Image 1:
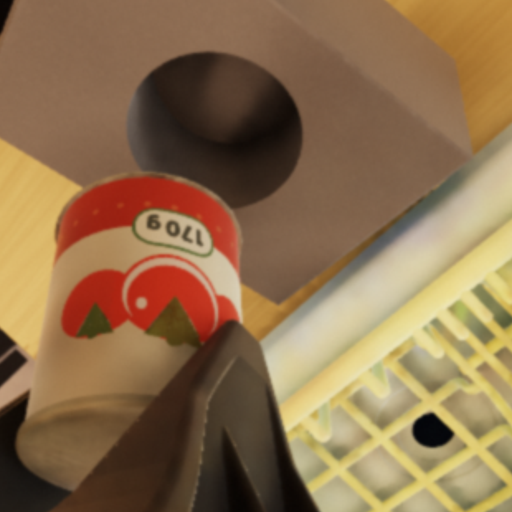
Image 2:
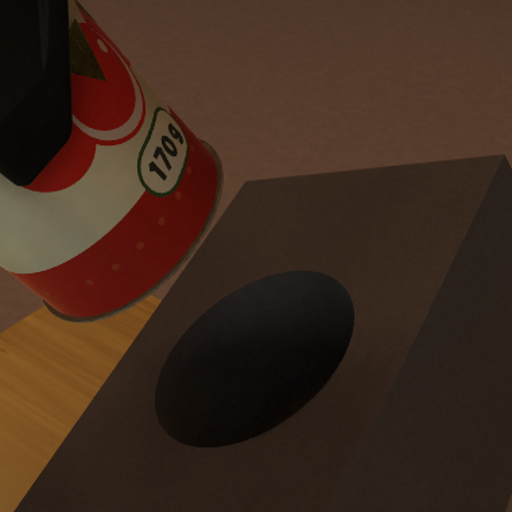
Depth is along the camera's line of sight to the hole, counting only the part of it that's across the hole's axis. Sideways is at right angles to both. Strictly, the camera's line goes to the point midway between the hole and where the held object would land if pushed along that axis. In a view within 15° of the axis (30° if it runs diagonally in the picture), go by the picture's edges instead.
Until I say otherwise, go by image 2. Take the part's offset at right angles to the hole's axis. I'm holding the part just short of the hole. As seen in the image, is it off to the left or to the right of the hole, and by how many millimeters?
To the left, 3.9 mm
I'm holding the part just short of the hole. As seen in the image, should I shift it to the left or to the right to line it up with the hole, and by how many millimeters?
To the right, 3.9 mm
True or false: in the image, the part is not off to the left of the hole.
False
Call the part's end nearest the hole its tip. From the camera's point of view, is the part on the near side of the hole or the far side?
The far side.
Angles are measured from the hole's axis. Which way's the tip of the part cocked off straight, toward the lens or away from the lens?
Away
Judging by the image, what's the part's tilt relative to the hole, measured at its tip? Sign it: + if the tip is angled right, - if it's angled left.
7.4°
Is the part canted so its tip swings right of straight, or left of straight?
Right
